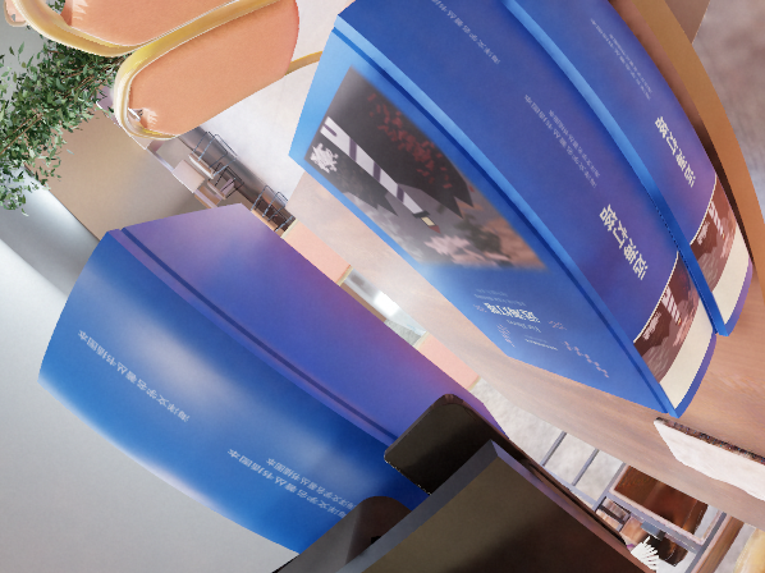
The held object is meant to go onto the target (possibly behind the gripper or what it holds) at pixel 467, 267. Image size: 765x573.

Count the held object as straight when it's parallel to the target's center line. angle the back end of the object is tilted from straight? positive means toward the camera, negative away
-12°
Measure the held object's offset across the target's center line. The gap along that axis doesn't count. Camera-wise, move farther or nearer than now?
Farther
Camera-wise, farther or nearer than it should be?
Nearer
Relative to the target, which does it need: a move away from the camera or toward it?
away
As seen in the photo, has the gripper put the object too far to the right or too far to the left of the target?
It has put it too far to the right.
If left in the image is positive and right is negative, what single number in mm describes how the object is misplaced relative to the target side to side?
-2 mm
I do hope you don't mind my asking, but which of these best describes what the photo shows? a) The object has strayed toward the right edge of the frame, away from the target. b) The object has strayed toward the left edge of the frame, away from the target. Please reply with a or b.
a
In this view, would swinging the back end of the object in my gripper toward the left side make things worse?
Yes
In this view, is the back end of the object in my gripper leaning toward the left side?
Yes
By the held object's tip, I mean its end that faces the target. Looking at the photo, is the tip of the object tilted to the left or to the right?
To the right.
